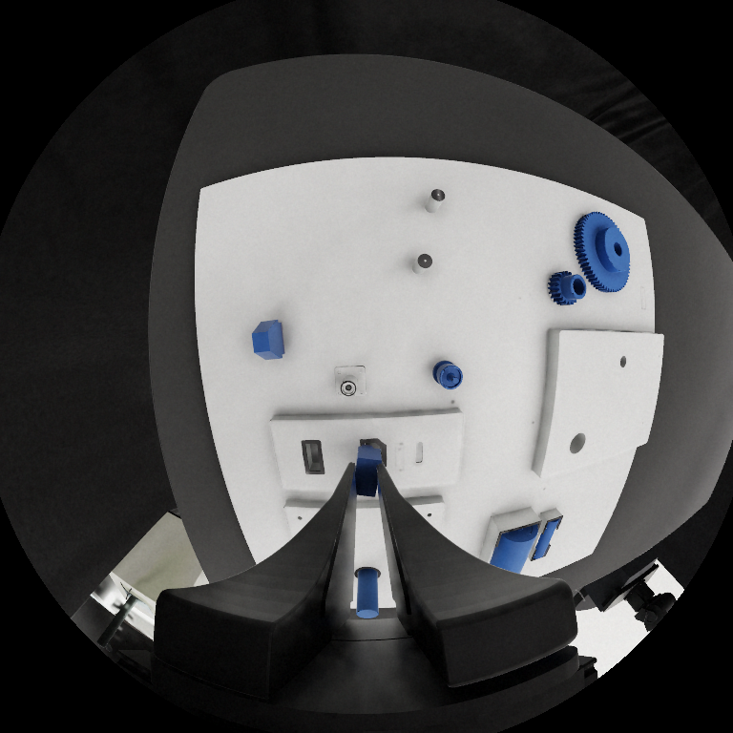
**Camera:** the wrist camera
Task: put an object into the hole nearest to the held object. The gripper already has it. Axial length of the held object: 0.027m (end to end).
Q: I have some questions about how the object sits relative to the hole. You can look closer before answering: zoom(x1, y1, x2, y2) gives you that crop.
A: zoom(320, 410, 420, 510)
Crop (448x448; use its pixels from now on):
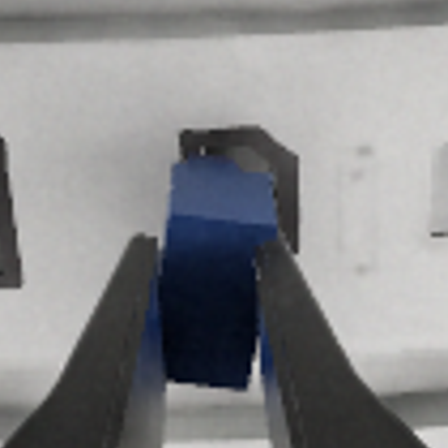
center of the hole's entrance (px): (241, 208)
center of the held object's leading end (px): (208, 214)
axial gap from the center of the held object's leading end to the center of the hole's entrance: 2.0 mm
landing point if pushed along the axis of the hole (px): (208, 207)

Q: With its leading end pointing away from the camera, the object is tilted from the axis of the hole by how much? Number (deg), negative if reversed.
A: 7

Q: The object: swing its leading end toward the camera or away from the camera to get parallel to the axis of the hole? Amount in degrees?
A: toward, 7°

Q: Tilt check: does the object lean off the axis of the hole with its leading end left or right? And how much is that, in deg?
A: left, 1°

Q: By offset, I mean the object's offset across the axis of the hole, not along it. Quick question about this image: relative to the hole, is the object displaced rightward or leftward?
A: It's displaced leftward.
